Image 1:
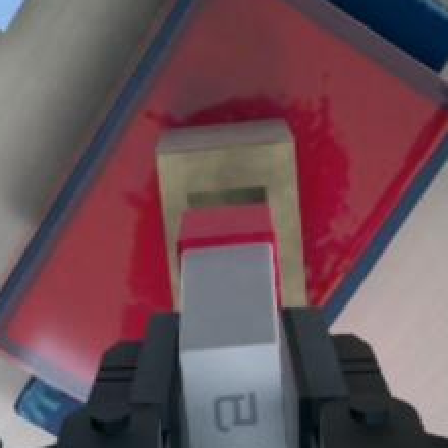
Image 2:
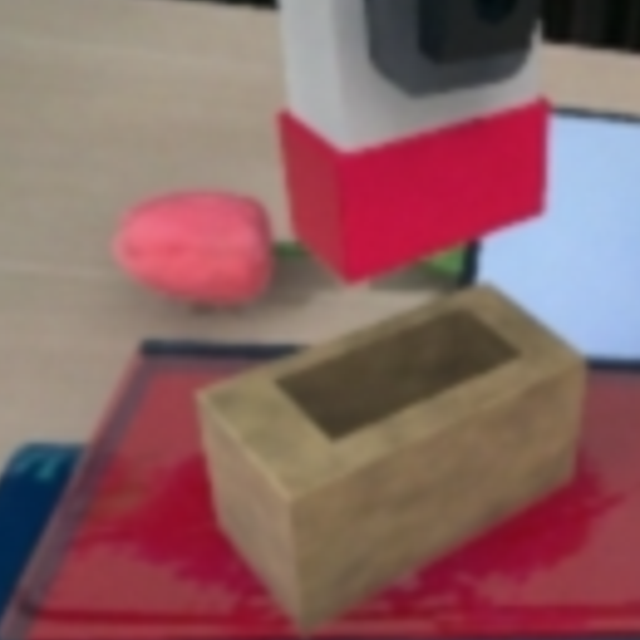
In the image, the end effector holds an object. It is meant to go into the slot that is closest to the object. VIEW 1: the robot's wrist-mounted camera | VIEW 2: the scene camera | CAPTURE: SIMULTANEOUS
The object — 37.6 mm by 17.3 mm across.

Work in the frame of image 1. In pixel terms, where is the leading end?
(233, 295)
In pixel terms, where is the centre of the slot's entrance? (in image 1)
(232, 273)
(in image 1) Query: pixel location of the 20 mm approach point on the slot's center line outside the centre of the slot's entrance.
(234, 301)
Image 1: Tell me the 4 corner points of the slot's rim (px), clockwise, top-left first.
(181, 194), (266, 185), (280, 348), (200, 356)
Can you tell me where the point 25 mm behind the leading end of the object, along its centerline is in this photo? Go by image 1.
(235, 345)
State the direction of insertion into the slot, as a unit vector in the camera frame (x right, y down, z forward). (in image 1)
[-0.02, -0.30, 0.95]
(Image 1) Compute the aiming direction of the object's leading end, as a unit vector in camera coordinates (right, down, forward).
[-0.02, -0.33, 0.95]
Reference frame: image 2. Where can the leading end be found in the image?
(424, 225)
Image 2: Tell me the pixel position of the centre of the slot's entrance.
(404, 367)
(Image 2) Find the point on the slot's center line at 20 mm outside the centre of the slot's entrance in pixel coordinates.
(402, 274)
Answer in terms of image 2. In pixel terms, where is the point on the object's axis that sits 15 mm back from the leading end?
(421, 143)
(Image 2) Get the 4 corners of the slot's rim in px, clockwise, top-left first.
(272, 380), (463, 306), (524, 355), (331, 442)
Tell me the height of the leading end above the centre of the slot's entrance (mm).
28
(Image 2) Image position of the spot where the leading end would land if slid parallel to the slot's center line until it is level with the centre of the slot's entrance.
(424, 359)
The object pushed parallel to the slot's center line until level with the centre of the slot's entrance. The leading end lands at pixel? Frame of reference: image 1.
(231, 256)
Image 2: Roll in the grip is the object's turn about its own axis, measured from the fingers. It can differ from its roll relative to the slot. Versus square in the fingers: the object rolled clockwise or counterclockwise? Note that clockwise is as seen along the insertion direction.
Counterclockwise
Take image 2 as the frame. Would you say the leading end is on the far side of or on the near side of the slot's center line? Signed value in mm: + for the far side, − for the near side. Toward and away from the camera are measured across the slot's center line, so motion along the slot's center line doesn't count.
2
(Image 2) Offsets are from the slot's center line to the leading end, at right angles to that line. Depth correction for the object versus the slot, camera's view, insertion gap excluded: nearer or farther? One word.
nearer
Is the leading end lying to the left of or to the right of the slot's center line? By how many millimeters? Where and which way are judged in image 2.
4 mm right
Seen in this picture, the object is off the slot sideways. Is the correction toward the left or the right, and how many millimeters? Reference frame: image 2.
Toward the left, 4 mm
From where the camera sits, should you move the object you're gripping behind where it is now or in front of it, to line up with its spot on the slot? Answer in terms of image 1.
Behind
